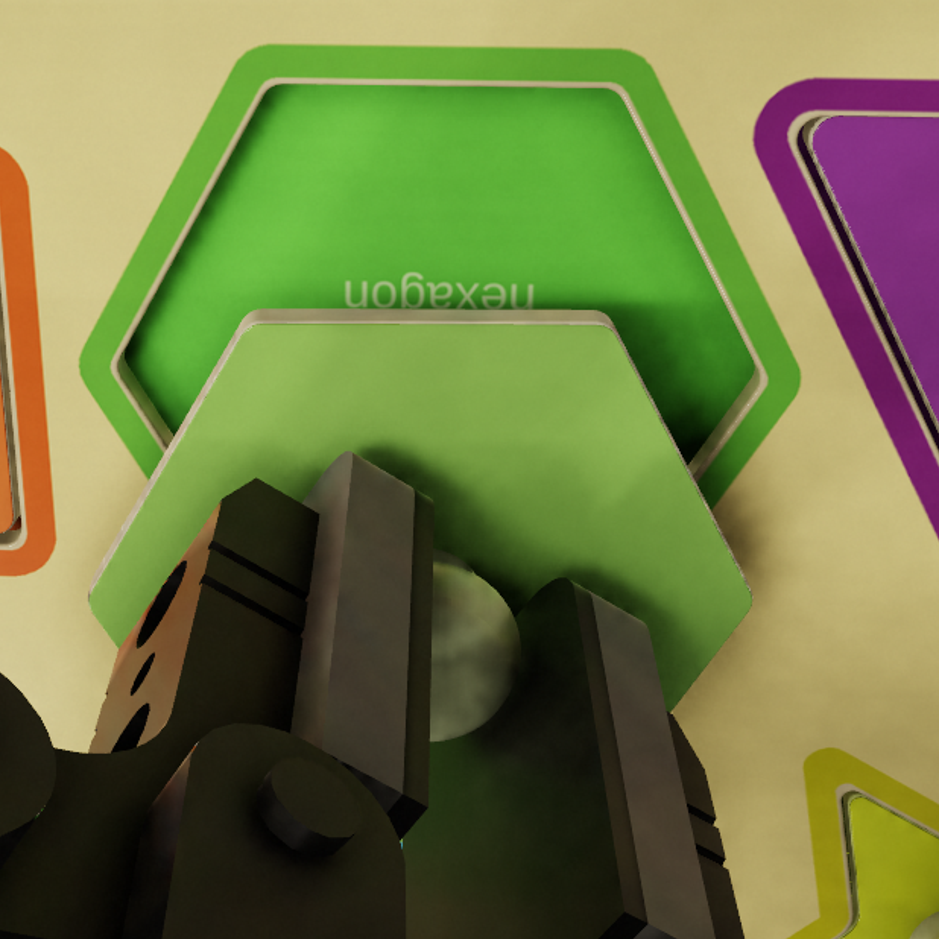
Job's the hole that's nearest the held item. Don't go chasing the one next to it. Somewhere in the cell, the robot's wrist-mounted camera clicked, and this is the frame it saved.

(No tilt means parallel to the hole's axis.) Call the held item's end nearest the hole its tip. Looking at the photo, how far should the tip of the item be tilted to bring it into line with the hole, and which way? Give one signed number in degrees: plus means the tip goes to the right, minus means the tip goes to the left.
4°
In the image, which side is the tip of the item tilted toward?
Left
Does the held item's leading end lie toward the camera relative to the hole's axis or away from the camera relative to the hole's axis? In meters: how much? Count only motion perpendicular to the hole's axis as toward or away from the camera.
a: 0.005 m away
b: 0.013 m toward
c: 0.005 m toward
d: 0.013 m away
d
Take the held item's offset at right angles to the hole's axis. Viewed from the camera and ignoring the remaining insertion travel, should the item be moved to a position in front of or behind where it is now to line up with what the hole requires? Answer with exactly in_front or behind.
in_front
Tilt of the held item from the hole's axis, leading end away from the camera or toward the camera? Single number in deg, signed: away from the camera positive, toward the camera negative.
-1
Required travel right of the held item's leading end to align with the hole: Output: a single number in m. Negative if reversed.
0.000
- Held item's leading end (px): [420, 583]
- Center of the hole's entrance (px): [437, 373]
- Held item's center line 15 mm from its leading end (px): [431, 681]
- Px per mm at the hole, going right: 12.6
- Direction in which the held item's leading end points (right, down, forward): [-0.03, -0.45, 0.89]
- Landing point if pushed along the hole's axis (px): [423, 522]
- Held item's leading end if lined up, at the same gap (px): [434, 425]
